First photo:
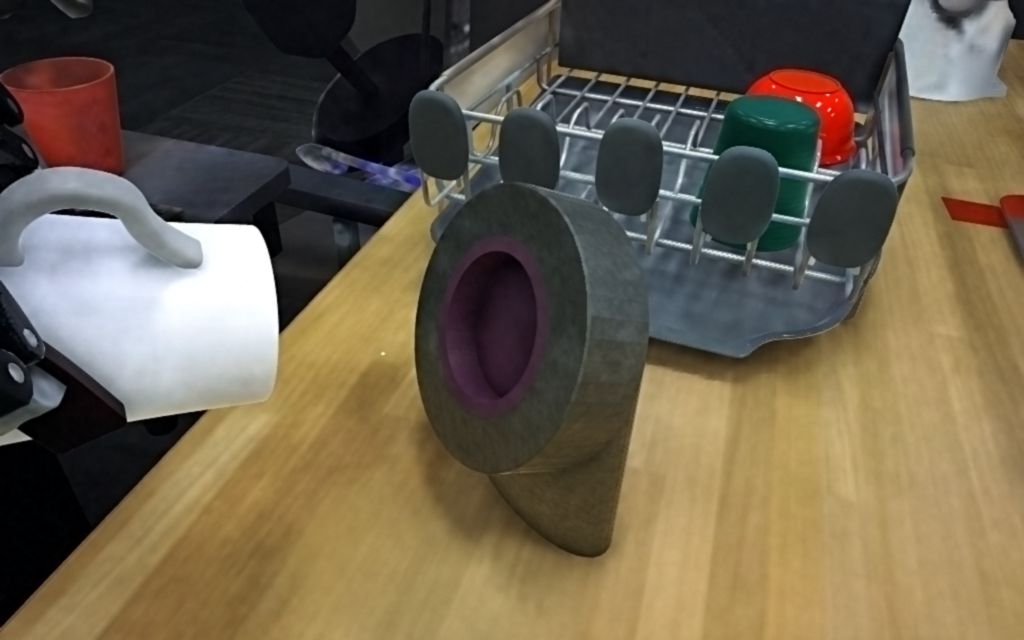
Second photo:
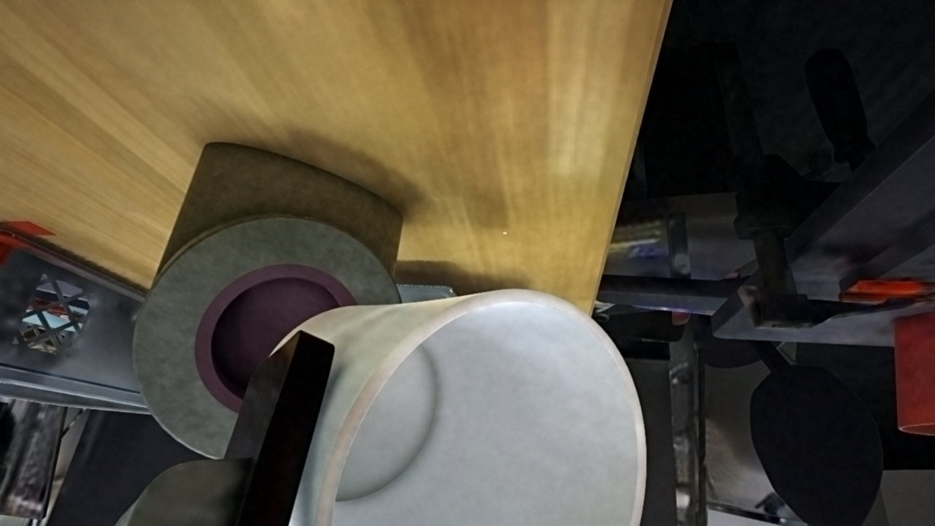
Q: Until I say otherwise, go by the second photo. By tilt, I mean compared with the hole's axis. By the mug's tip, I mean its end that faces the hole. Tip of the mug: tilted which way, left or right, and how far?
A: 5° to the left

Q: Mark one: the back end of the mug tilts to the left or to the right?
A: right

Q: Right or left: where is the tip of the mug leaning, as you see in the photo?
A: left

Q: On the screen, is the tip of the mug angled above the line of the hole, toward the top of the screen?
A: No

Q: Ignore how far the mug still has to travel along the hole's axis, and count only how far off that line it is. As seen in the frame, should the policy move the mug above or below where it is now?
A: Below

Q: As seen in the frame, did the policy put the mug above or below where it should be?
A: Above

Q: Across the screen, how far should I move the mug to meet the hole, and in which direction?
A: 7.3 mm to the left

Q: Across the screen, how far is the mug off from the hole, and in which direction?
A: 7.3 mm to the right

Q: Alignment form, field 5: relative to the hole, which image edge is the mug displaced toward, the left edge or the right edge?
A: Right edge
